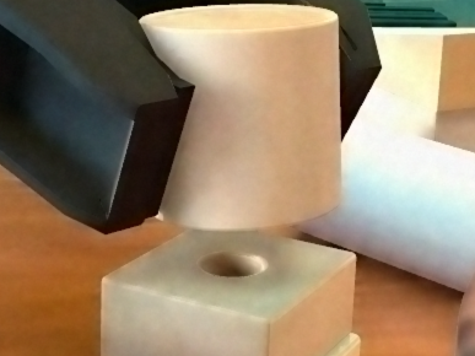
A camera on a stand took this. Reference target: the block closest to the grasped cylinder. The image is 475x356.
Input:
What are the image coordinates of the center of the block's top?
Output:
(234, 264)
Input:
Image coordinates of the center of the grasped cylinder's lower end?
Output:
(245, 203)
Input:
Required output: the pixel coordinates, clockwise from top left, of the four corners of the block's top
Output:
(97, 277), (204, 217), (359, 251), (271, 321)
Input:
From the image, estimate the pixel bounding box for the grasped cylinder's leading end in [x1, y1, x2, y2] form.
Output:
[148, 178, 341, 232]
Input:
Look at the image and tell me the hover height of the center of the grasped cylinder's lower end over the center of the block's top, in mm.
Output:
10.8
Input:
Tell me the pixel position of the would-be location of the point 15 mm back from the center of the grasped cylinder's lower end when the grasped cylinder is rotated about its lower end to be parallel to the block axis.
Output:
(249, 110)
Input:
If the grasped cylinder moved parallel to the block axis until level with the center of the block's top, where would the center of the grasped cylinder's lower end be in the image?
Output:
(243, 268)
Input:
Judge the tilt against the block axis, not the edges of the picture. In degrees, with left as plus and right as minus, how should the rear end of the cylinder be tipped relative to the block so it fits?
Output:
-4.4°
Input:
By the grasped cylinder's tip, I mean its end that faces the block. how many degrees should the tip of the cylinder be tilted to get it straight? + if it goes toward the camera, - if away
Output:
-3.4°
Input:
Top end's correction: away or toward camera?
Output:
toward
